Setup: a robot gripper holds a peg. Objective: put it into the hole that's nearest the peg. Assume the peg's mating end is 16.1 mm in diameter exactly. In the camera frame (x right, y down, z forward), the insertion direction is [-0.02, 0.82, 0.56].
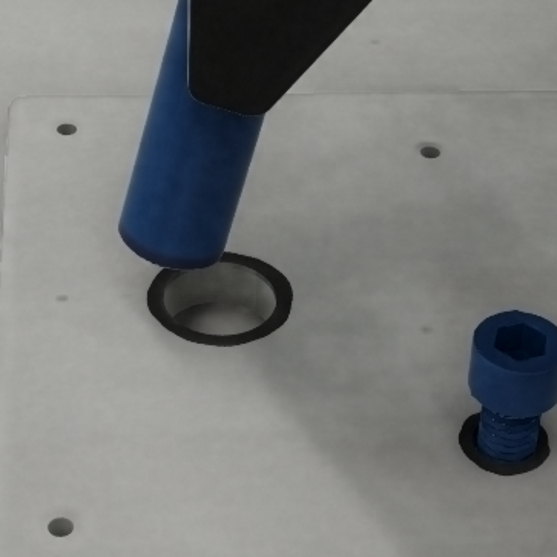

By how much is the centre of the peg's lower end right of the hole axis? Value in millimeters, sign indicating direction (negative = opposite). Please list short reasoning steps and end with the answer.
Leading end at (170, 239), hole at (219, 297)
Gap along the axis ≈ 13.0 mm
Pushed straight in, it lands at (169, 307)
Its miss has a component of 50.1 px left
Scale that way ≈ 6.63 px/mm
Offset = 50.1 / 6.63 = 7.6 mm
Answer: -7.6

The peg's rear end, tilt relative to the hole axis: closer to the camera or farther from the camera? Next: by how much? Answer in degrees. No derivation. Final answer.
Farther, 5°

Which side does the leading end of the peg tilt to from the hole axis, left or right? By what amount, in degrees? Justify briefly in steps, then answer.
Leading end at (170, 239)
20 mm back along its center line: (203, 125)
If it were straight, that would be at (172, 127)
The difference has a component of 31.4 px right
At about 7.09 px/mm, that's 31.4 / 7.09 = 4.4 mm
Its rear end leans asin(4.4 / 20) = 13° that way, so its leading end points left
Answer: Left, 13°

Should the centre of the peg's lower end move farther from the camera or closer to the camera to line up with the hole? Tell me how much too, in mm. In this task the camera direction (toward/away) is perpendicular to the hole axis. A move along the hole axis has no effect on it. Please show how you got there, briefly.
Leading end at (170, 239), hole at (219, 297)
Gap along the axis ≈ 13.0 mm
Pushed straight in, it lands at (169, 307)
Its miss has a component of 10.7 px closer to the camera
Scale that way ≈ 4.32 px/mm
Offset = 10.7 / 4.32 = 2.5 mm
Answer: Farther, 2.5 mm
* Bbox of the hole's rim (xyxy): [163, 262, 276, 335]
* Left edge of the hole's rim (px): (162, 296)
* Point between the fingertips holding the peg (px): (211, 60)
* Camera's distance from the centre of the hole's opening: 29.6 cm
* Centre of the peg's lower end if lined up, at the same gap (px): (222, 230)
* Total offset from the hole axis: 7.9 mm
